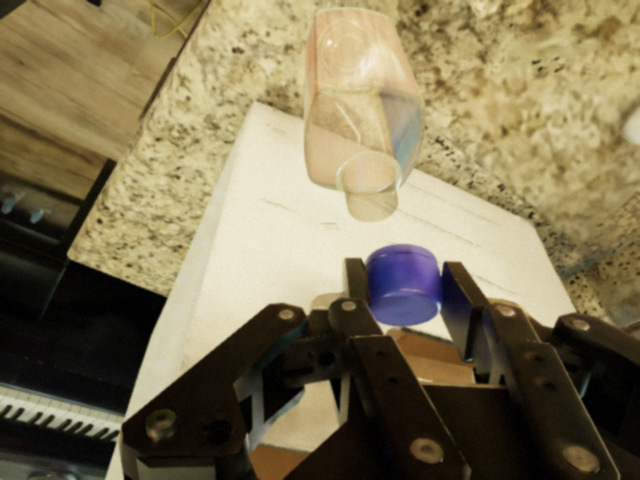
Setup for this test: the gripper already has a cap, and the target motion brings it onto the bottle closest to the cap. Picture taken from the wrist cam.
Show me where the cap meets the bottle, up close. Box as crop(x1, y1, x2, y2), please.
crop(260, 130, 500, 370)
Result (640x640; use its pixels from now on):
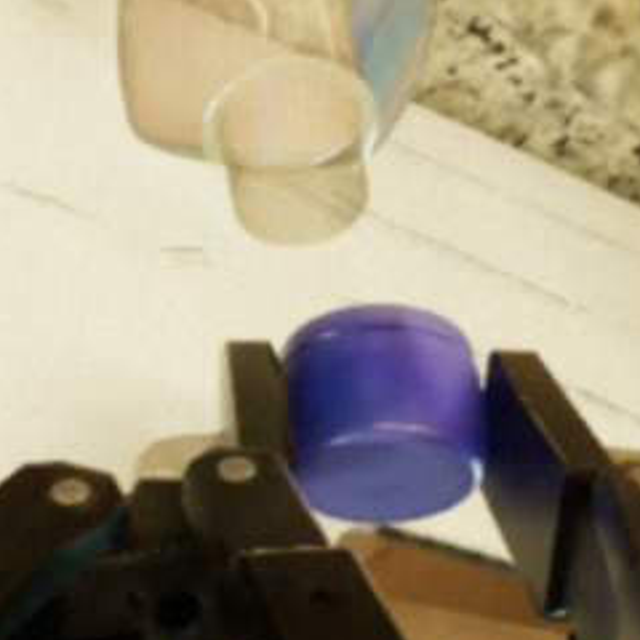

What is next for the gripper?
Tilt the cap's back end 5° right and 7° towards the camera, pivoting on its leading end. Shift the cap 7 mm left and 8 mm towards the camera. Then push it straight on.
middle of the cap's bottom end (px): (372,358)
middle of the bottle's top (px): (300,199)
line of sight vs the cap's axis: 56°

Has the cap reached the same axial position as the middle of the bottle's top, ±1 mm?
no
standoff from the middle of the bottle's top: 31 mm
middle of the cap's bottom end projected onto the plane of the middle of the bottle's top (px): (346,224)
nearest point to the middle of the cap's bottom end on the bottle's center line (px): (322,333)
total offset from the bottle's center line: 10 mm
